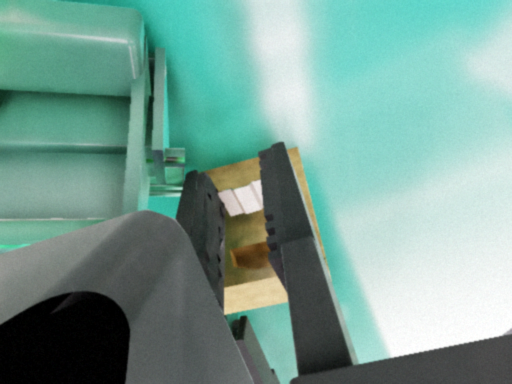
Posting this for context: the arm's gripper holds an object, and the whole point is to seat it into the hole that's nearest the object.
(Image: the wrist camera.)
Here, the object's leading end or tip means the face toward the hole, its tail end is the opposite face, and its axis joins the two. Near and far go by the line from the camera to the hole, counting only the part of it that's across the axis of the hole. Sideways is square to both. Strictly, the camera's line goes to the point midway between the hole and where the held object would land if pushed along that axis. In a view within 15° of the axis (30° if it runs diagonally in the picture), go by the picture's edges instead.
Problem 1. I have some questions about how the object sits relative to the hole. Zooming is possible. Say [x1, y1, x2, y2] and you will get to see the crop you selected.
[160, 140, 310, 290]
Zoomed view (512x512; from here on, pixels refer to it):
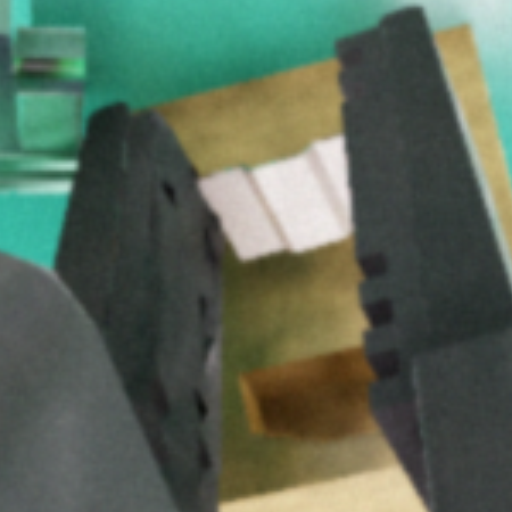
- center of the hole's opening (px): [360, 389]
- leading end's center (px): [327, 230]
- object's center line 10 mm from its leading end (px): [286, 149]
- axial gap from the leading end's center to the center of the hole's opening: 12 mm
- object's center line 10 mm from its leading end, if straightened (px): [297, 166]
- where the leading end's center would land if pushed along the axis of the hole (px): [360, 298]

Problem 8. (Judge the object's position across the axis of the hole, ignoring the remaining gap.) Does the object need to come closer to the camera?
Yes.

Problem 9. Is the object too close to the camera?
No.

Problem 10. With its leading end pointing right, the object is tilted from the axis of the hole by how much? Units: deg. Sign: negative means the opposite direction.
0.7

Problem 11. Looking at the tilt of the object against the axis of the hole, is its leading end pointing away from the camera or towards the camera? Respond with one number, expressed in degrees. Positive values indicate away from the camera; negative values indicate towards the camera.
-13.6

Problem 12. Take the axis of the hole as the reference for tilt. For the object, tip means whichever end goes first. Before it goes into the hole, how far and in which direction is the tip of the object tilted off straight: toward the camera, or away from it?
13.6° toward the camera
